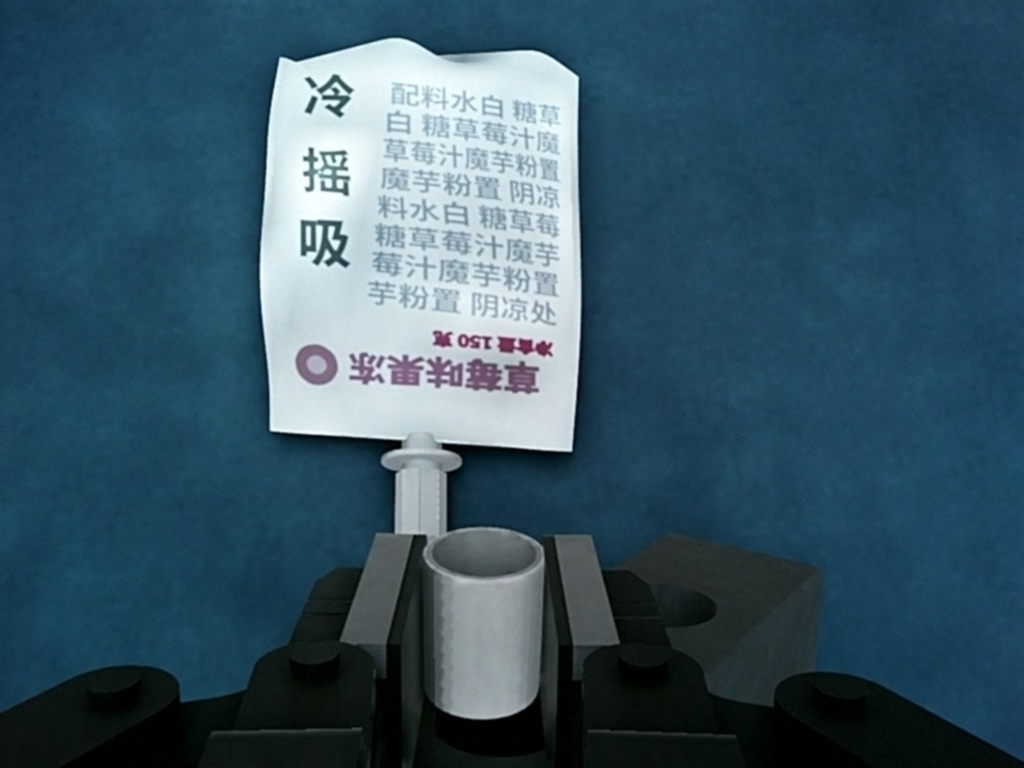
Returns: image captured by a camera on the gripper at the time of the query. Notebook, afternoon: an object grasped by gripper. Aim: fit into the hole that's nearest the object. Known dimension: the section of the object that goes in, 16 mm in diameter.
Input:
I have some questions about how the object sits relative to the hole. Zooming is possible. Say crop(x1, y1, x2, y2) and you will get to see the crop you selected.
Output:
crop(280, 448, 600, 768)
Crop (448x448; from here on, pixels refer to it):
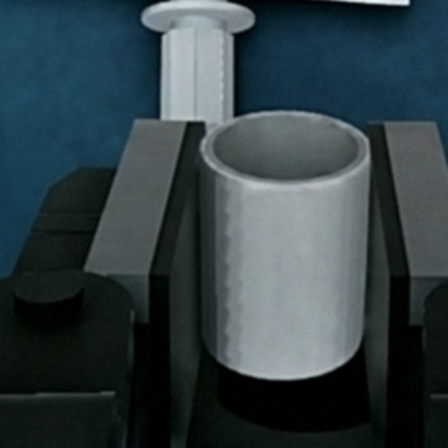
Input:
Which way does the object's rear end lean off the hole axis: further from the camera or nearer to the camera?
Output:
Nearer
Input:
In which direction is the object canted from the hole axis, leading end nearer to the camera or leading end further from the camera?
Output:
Further
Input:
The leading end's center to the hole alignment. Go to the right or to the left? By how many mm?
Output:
Right, 2.6 mm
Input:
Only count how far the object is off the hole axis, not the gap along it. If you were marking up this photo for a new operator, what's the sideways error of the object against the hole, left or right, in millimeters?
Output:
Left, 2.6 mm
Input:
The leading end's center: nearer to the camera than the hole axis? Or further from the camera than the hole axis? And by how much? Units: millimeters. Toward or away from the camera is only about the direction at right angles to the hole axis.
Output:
Nearer, 8.4 mm
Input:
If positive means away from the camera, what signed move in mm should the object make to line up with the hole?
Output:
+8.4 mm
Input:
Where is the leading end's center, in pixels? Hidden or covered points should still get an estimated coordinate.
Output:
(282, 335)
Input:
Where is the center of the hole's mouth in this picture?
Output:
(306, 382)
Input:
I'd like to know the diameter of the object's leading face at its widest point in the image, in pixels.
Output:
160 px
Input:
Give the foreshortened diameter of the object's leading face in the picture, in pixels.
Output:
88 px
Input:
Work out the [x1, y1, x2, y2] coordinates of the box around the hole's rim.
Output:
[212, 337, 400, 432]
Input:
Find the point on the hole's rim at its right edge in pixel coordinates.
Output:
(401, 384)
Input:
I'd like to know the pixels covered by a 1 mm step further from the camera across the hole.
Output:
4.8
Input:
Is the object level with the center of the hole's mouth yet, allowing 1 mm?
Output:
No
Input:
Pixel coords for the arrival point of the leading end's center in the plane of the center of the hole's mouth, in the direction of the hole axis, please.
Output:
(280, 424)
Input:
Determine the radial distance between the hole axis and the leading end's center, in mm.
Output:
8.8 mm
